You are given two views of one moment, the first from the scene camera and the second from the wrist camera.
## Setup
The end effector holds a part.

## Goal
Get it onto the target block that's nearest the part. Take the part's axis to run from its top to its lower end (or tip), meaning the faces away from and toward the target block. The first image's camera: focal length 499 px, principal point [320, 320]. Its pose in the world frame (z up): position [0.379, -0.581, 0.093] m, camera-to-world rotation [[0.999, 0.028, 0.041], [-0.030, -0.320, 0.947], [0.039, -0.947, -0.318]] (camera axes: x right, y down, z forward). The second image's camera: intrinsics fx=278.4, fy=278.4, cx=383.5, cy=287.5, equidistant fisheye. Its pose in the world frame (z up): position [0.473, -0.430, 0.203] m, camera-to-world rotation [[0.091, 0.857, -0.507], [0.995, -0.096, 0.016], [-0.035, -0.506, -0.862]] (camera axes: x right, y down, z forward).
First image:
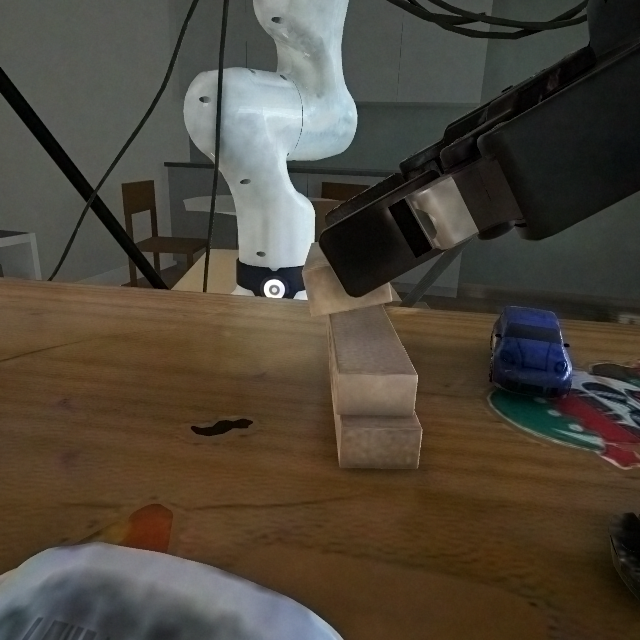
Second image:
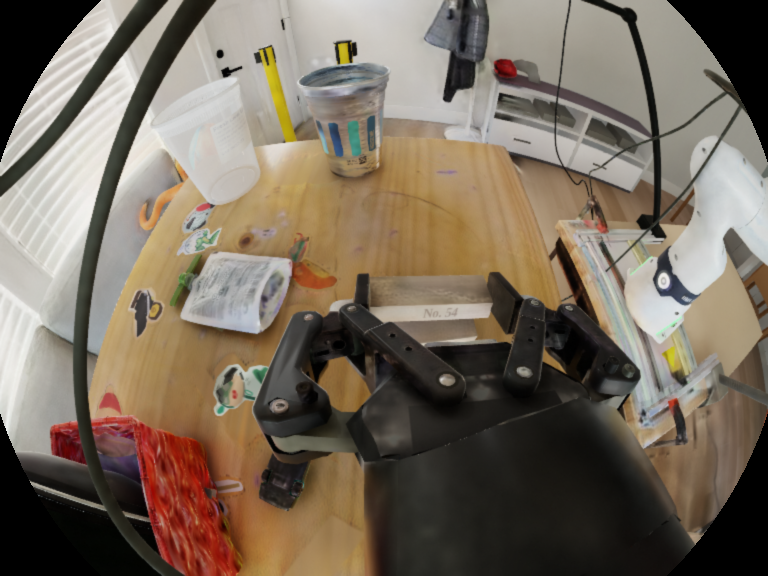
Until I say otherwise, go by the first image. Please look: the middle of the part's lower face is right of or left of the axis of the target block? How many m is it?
0.007 m left

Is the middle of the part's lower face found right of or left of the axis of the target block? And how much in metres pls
0.007 m left

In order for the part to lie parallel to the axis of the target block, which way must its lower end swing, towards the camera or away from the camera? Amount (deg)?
3° away

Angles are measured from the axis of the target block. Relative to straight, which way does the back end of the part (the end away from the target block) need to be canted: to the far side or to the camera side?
Camera side

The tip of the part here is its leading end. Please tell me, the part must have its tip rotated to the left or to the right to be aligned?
To the left.

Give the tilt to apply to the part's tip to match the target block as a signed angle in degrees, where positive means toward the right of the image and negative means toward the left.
-14°

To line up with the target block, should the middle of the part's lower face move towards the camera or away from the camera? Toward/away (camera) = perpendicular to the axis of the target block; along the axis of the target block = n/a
towards

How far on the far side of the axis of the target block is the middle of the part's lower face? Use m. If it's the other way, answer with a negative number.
0.003

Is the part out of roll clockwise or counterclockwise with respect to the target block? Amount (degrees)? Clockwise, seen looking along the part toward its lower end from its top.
3° clockwise
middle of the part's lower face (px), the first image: [347, 285]
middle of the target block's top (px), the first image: [364, 331]
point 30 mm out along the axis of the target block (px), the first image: [370, 253]
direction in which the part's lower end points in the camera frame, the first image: [0.21, 0.95, 0.25]
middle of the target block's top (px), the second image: [421, 326]
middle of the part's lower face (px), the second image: [427, 305]
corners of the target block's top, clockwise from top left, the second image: [363, 315], [470, 303], [478, 336], [366, 350]
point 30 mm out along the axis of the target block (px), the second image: [425, 306]
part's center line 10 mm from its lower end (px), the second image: [429, 294]
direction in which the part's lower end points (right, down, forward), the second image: [-0.02, 0.70, 0.71]
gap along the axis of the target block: 0.017 m
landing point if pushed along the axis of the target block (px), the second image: [425, 316]
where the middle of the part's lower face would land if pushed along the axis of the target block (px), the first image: [345, 328]
